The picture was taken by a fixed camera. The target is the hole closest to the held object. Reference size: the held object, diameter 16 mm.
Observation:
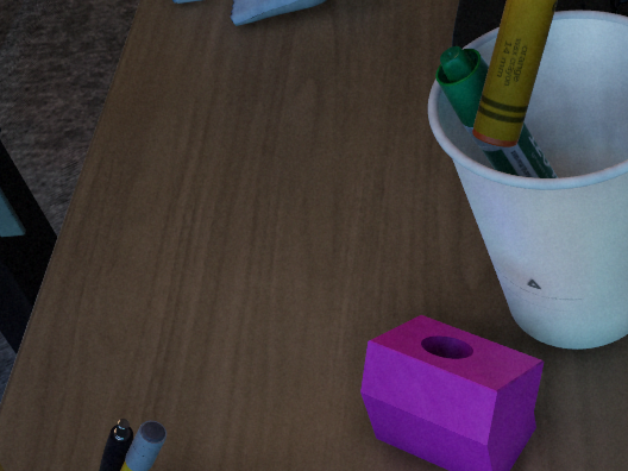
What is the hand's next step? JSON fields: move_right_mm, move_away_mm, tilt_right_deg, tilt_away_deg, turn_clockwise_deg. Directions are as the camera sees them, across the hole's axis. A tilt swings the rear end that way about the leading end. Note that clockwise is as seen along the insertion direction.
{"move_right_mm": -3.7, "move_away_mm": 0.6, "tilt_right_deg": -5, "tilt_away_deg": 3, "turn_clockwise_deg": 0}
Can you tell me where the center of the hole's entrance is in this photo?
x=447, y=347
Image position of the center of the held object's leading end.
x=494, y=139
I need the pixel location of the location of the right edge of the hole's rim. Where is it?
x=473, y=351
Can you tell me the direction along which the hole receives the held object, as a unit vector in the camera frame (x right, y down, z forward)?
[-0.13, 0.92, 0.36]
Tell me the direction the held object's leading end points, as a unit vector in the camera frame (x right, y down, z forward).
[-0.21, 0.88, 0.42]
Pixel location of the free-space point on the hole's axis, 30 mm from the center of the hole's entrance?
x=460, y=270
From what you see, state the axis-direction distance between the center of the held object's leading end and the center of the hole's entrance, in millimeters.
78.8
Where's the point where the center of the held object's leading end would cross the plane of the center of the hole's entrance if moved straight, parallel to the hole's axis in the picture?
x=457, y=349
